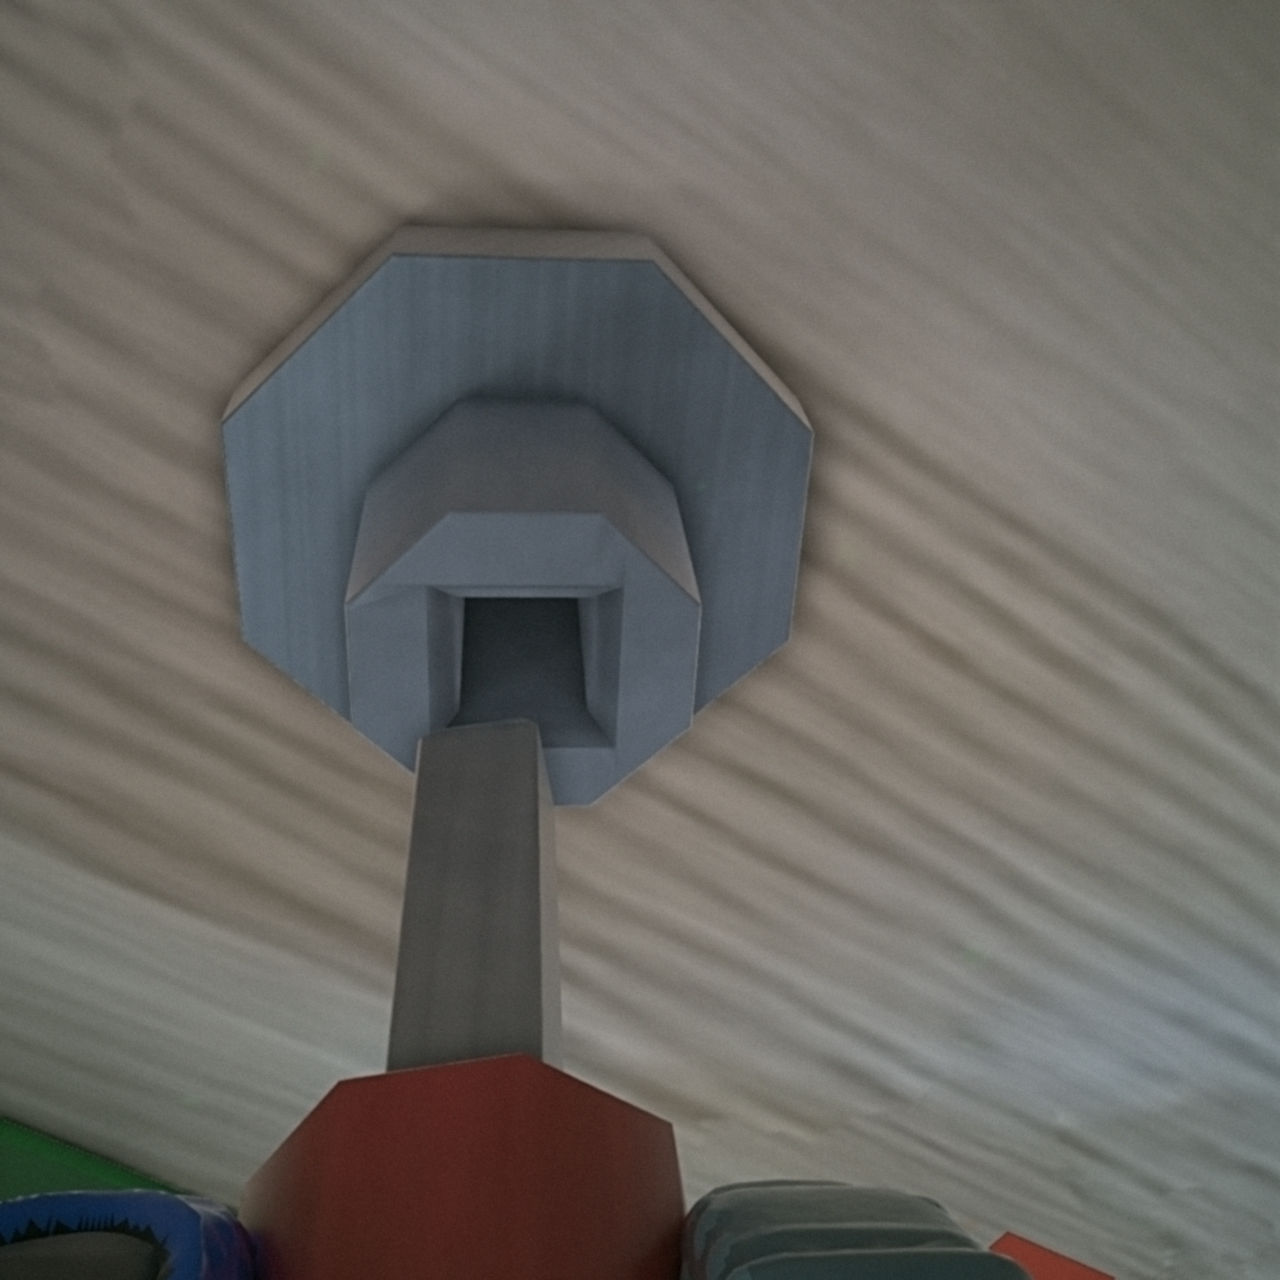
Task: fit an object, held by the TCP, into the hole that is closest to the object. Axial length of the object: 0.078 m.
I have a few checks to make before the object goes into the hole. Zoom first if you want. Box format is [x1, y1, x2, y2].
[60, 510, 830, 1280]
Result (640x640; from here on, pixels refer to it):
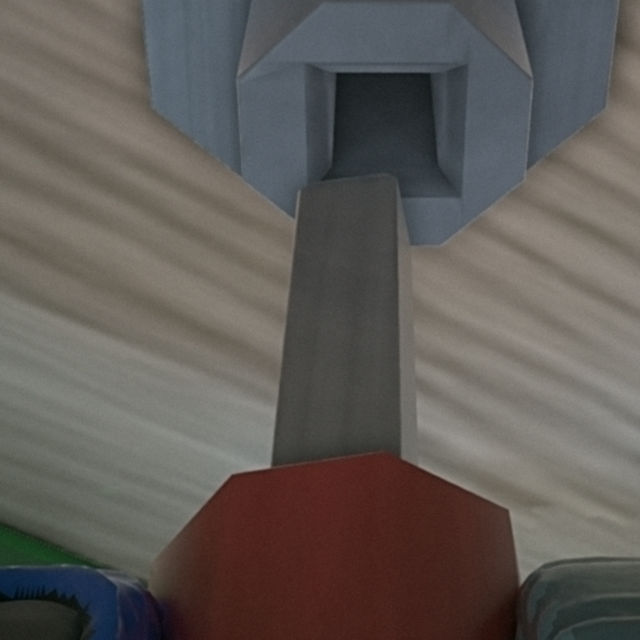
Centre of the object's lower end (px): (356, 206)
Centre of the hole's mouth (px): (386, 132)
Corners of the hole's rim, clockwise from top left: (311, 68), (461, 68), (455, 191), (314, 192)
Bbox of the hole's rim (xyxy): [311, 68, 461, 192]
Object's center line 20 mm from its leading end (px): (350, 386)
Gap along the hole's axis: 0.7 cm
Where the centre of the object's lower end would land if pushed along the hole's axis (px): (356, 159)
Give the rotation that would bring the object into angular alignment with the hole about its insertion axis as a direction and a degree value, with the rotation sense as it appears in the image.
clockwise 10 deg
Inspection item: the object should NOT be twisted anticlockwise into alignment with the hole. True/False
True
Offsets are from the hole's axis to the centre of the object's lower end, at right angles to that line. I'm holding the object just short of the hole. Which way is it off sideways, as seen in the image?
Left.
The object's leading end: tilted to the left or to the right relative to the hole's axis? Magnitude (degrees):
0°
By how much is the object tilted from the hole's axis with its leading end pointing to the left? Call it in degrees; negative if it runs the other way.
0
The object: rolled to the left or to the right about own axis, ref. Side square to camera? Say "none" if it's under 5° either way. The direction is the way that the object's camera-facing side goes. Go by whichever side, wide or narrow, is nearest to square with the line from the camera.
Left
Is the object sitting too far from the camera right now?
Yes
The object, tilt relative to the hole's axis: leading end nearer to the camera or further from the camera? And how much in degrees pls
1° nearer
